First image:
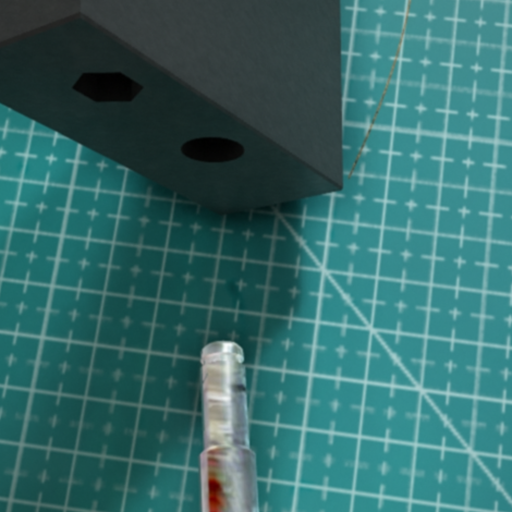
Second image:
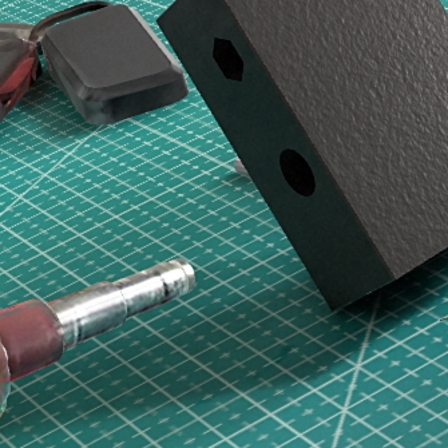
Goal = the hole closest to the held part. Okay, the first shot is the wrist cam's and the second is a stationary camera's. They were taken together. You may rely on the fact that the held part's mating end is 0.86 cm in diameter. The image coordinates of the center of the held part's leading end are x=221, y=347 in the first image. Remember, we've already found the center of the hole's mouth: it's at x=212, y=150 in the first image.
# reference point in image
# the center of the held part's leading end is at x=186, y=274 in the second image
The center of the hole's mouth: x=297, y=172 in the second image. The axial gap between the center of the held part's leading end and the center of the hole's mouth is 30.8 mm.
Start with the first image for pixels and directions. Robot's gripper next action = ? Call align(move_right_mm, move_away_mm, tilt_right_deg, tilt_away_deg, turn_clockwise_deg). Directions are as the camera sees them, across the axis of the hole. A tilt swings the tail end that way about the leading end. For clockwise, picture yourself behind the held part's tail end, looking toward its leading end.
align(-2.0, -5.8, -3, 11, 0)
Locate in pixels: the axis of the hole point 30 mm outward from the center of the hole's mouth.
x=208, y=334
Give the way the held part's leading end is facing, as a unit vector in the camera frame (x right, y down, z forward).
[-0.05, -0.90, 0.43]
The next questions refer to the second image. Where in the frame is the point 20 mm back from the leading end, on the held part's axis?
x=101, y=307
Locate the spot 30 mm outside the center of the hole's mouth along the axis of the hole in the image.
x=176, y=242
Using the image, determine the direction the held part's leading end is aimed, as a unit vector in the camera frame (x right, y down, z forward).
[0.79, -0.26, 0.56]
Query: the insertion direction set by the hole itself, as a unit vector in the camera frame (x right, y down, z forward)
[0.79, -0.42, 0.45]
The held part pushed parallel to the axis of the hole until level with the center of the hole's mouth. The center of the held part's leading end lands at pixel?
x=309, y=201
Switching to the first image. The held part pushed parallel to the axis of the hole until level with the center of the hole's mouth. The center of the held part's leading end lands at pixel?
x=224, y=164
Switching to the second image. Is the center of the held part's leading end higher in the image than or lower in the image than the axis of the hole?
Lower
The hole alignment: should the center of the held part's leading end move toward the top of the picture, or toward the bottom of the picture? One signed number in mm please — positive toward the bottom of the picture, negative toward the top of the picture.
-6.0
